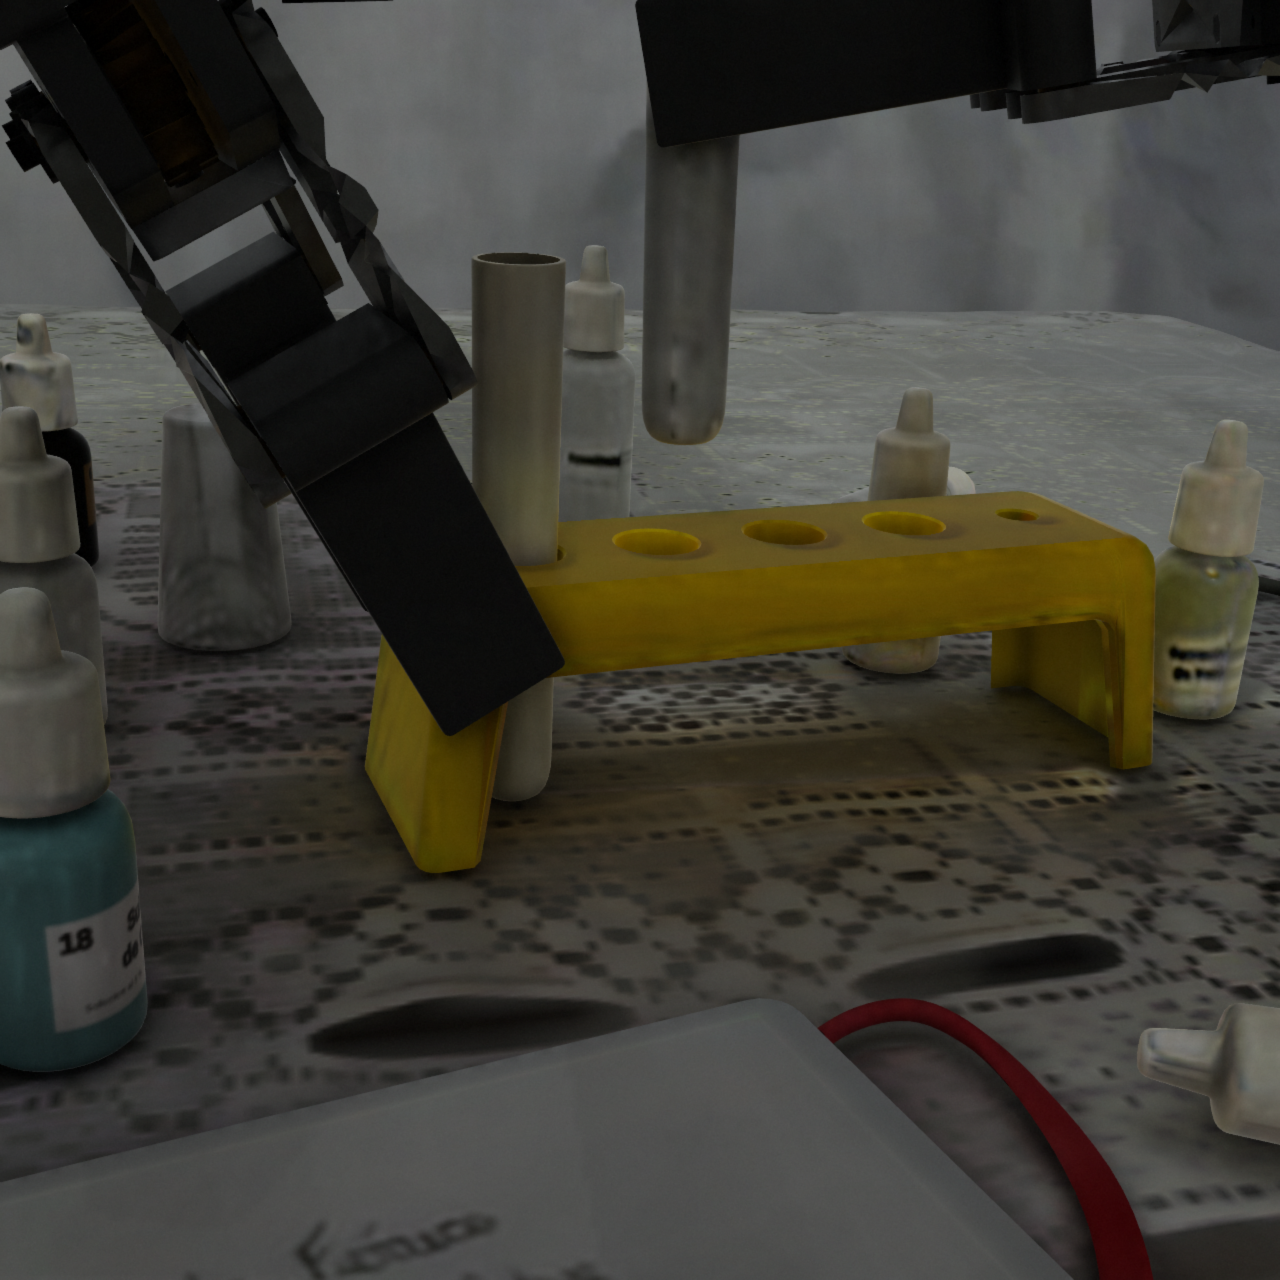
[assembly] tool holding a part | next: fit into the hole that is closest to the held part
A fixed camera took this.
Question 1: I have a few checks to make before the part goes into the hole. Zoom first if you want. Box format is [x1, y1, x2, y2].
[380, 40, 1000, 660]
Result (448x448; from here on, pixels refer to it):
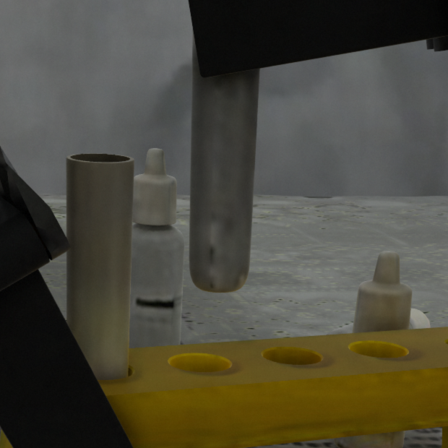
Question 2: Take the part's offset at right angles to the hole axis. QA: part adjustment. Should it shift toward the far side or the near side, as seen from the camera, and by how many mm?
Near side, 6.2 mm
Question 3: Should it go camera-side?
Yes.
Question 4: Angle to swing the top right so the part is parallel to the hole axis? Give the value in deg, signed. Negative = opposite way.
+1
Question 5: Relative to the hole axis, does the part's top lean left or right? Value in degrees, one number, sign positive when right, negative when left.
-1
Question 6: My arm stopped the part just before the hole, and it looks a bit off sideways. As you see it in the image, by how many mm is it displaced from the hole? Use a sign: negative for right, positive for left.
-3.8 mm
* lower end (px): (218, 288)
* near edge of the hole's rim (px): (199, 371)
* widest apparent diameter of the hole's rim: 60 px
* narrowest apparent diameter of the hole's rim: 18 px
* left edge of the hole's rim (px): (169, 360)
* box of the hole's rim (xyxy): [170, 353, 230, 371]
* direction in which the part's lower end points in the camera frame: [-0.02, 0.94, 0.35]
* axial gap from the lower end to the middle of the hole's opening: 18.4 mm
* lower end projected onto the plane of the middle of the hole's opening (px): (214, 356)
